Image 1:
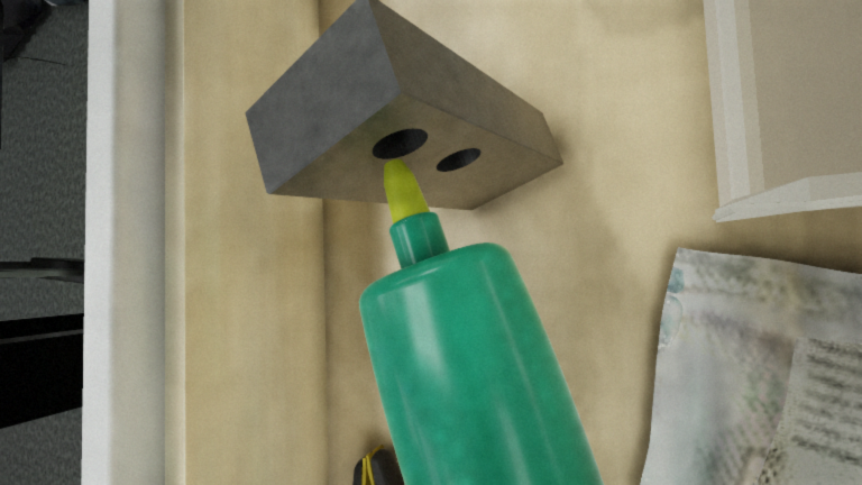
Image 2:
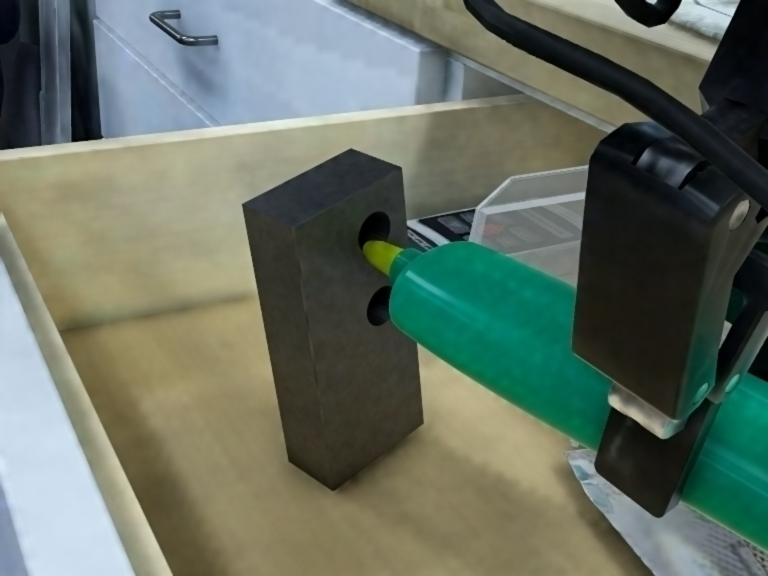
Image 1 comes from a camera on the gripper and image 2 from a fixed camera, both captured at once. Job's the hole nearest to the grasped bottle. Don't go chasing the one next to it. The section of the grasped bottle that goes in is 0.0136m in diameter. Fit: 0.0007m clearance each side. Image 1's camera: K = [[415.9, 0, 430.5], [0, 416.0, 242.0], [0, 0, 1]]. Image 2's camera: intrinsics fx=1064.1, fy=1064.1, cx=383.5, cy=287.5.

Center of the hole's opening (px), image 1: [400, 144]
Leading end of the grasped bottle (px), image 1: [393, 162]
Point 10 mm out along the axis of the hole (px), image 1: [412, 179]
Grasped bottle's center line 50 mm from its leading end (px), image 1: [453, 343]
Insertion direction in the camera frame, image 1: [-0.32, -0.93, 0.19]
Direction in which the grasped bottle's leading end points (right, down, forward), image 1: [-0.32, -0.94, 0.14]
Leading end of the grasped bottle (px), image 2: [367, 247]
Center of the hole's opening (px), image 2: [374, 232]
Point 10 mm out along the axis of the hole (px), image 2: [395, 242]
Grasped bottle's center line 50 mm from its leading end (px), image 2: [479, 307]
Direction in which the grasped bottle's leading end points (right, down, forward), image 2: [-0.69, -0.39, 0.62]
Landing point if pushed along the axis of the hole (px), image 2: [363, 245]
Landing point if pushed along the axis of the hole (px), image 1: [390, 156]

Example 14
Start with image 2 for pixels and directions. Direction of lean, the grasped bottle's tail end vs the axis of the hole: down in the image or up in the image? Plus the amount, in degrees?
Down, 3.1°

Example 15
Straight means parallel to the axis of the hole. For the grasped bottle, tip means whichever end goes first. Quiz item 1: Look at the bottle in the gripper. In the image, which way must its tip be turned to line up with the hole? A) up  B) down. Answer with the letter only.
B

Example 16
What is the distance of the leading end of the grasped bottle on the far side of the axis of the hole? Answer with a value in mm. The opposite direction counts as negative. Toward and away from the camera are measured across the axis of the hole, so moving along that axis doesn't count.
-2.5

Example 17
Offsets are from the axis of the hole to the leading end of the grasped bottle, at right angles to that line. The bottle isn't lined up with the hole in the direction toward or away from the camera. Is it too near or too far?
Too near

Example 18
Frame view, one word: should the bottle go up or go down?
up

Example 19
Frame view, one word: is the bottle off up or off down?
down

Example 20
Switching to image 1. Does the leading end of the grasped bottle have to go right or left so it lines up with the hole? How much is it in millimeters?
Right, 3.3 mm

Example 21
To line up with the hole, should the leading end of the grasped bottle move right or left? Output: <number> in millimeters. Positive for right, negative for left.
+3.3

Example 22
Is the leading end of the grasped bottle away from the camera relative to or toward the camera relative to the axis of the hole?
Away

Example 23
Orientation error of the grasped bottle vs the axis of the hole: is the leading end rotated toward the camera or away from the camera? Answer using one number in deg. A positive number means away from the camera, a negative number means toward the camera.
-3.1

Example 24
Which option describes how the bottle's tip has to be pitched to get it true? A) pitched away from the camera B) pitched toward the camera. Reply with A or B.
A
